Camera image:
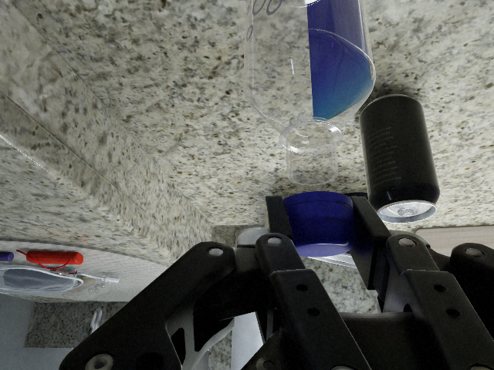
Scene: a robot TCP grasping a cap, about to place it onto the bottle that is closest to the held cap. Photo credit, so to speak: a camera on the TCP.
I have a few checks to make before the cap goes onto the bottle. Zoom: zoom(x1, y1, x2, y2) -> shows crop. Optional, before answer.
zoom(170, 40, 410, 280)
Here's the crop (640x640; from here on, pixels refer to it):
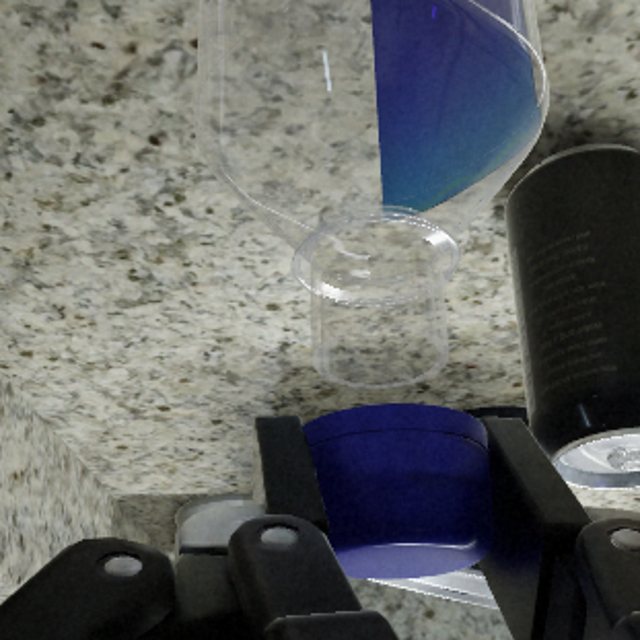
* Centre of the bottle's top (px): [380, 358]
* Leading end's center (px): [387, 437]
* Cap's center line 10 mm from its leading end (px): [391, 499]
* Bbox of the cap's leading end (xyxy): [291, 402, 485, 467]
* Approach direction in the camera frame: [0.02, -0.90, 0.43]
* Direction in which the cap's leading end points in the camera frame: [0.01, -0.92, 0.38]
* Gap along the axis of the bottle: 26 mm
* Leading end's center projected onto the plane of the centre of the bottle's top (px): [379, 295]
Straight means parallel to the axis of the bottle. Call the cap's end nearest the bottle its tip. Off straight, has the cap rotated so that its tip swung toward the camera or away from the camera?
Toward the camera
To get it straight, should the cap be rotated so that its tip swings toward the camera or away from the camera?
Away from the camera
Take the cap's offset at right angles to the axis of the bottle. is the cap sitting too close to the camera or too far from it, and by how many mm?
too close to the camera, 23 mm
